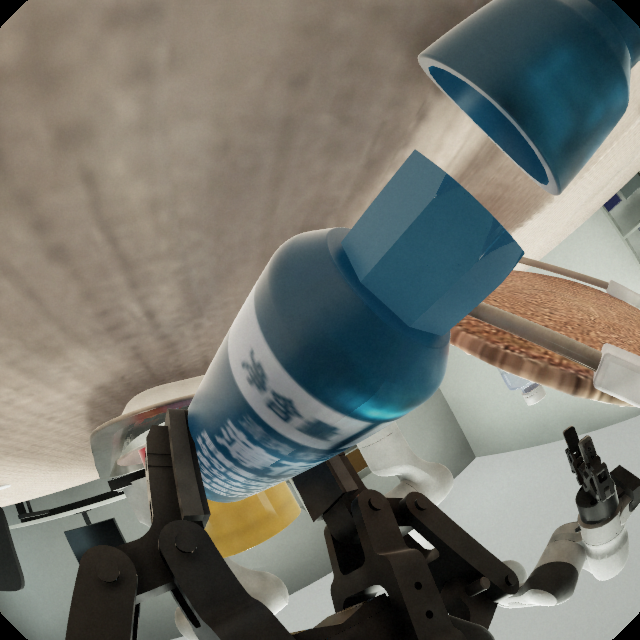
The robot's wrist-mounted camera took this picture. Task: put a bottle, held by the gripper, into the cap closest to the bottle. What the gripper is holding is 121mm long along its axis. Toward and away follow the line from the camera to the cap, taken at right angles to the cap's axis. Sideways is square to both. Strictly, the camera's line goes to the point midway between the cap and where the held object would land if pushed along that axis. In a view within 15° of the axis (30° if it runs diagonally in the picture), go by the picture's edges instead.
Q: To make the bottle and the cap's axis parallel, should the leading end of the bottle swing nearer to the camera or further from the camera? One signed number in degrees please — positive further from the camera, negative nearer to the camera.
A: -5
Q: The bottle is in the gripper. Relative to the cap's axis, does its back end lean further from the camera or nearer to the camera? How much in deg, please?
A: nearer, 5 degrees
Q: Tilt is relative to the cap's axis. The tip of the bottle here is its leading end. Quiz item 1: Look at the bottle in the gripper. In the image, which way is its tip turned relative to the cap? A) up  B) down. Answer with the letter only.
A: A
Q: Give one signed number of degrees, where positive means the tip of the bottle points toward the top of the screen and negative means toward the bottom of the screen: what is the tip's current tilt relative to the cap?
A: 5
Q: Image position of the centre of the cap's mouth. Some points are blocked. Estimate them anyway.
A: [490, 123]
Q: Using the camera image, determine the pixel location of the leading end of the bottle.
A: [471, 198]
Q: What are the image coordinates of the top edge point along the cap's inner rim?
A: [428, 71]
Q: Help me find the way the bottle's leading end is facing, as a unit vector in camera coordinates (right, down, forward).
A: [0.54, -0.62, -0.57]
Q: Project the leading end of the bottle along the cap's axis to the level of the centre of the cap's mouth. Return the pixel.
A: [521, 153]
